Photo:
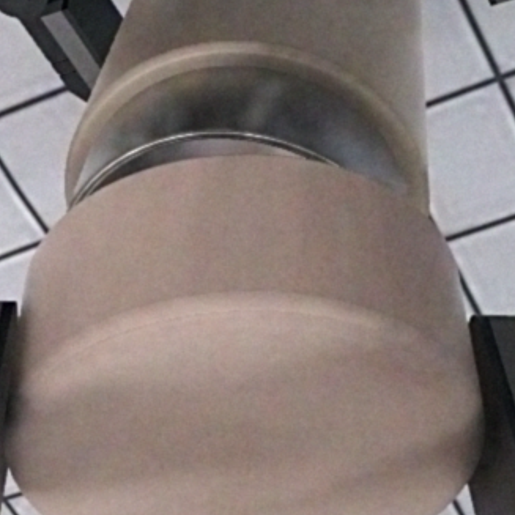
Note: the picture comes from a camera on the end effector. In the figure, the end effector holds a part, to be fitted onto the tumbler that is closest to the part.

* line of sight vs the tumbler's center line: 39.2 degrees

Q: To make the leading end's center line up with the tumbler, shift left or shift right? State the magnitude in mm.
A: 2.5 mm left

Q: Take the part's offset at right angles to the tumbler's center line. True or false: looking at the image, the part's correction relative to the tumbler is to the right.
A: False
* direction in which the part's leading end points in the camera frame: [-0.03, -0.63, 0.78]
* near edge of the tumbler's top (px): [256, 131]
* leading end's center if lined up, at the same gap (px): [220, 337]

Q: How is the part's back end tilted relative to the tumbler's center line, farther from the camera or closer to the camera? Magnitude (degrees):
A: 11.3 degrees farther

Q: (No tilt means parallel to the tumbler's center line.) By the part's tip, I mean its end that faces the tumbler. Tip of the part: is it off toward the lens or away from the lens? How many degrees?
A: Toward the lens, 11.3°
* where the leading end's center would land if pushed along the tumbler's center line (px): [252, 248]
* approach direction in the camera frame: [0.09, -0.45, 0.89]

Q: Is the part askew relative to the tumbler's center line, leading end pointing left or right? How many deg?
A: 8.6 degrees left

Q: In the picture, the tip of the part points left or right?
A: left
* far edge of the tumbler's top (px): [207, 412]
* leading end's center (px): [242, 304]

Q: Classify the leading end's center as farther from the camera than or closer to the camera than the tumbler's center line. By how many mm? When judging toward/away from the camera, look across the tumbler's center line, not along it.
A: 7.0 mm closer
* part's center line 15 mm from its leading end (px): [244, 392]
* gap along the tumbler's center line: 13.2 mm
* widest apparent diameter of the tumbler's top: 356 px
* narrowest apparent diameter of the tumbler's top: 281 px
